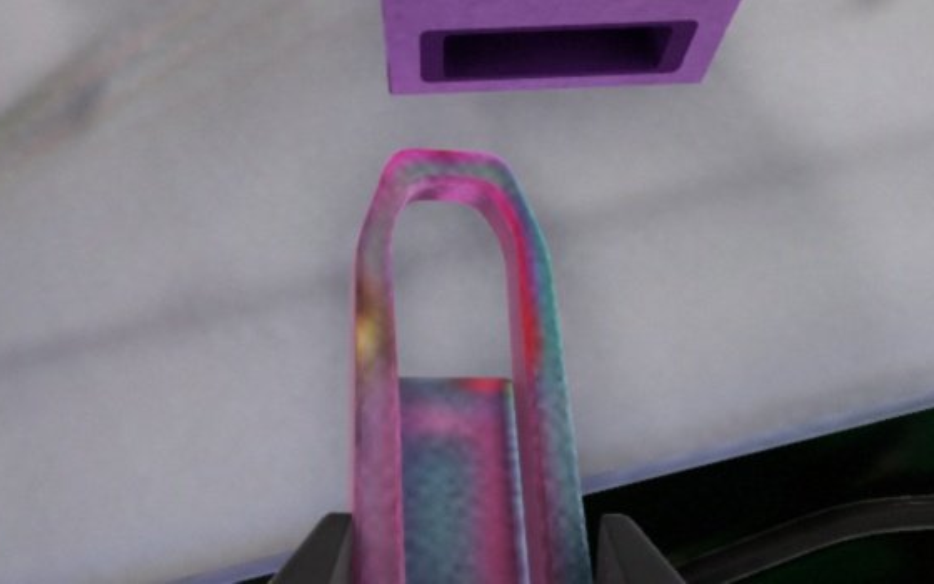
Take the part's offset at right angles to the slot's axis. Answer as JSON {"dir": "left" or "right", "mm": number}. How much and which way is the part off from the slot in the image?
{"dir": "left", "mm": 15.9}
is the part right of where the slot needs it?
no
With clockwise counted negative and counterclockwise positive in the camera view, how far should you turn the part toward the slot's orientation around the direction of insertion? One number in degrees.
+13°
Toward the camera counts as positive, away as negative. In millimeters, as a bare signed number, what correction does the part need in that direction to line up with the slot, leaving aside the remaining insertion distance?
14.2
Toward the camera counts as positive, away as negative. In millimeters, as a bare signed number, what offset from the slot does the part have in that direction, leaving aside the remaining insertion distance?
-14.2
